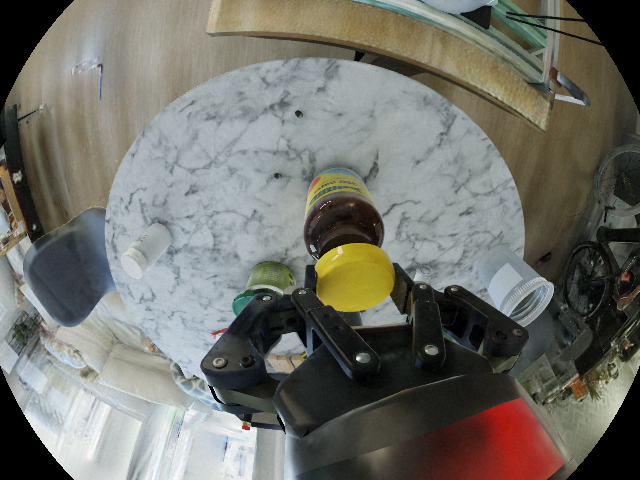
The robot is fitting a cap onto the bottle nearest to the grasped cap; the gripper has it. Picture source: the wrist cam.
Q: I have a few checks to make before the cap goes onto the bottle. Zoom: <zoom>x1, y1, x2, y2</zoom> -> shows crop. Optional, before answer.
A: <zoom>260, 160, 430, 330</zoom>
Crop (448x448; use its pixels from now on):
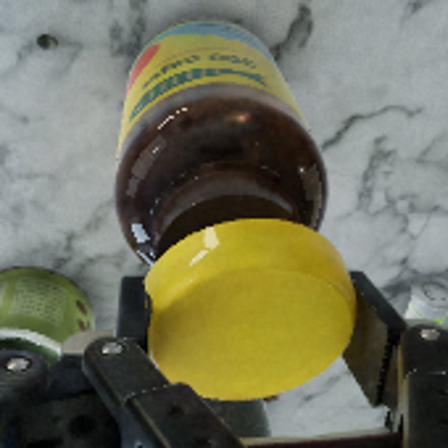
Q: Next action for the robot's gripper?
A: Tilt the cap's rear end 7° towards the camera, pivoting on its leading end. Move the cap 0.2 cm left and 1.0 cm away from the camera. Then push it straight on.
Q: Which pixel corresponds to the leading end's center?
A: (245, 299)
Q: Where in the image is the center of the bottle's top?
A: (232, 262)
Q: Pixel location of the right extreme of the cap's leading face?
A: (348, 280)
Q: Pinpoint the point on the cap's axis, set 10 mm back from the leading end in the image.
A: (250, 327)
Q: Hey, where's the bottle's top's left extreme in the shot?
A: (155, 274)
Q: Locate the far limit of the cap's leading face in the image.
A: (254, 361)
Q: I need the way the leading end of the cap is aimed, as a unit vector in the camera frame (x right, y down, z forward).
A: [-0.03, -0.62, 0.78]
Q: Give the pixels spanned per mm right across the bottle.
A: 3.2
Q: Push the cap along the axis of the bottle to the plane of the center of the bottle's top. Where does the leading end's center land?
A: (234, 236)
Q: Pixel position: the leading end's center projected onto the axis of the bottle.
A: (242, 326)
